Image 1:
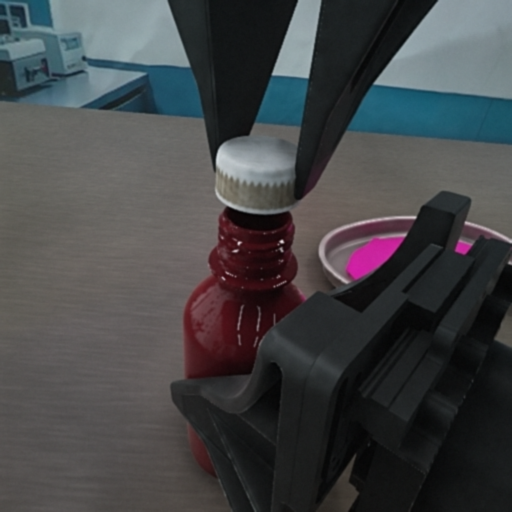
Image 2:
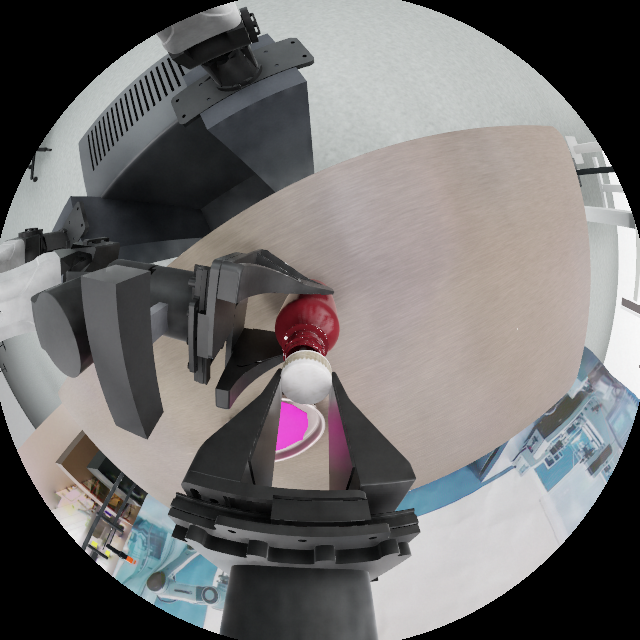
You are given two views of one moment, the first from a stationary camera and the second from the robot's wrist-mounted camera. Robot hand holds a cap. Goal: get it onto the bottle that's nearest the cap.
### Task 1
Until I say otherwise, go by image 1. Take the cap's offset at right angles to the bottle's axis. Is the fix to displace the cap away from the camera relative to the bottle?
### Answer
No

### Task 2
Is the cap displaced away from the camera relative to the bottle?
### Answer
Yes
